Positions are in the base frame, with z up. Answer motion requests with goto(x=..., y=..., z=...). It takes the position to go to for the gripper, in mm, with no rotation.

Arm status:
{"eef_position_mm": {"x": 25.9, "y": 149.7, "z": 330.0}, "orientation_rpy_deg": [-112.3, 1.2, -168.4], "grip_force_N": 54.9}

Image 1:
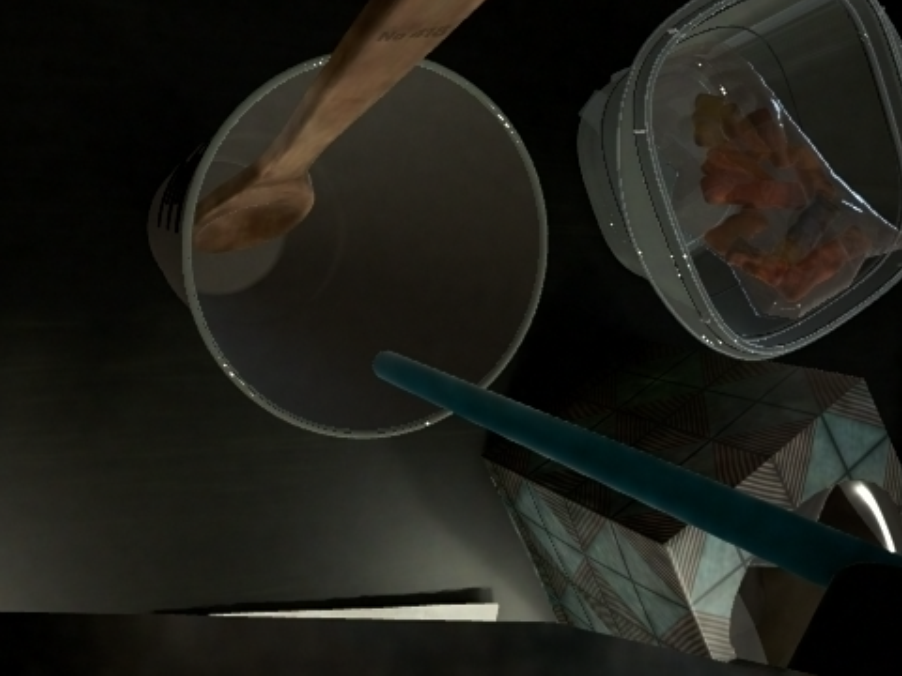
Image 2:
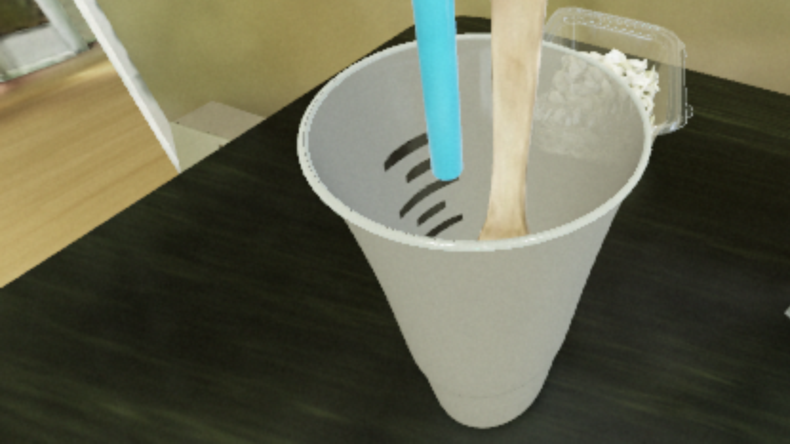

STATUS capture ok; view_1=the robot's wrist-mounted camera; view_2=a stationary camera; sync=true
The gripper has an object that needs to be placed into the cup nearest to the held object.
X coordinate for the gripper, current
25.9 mm
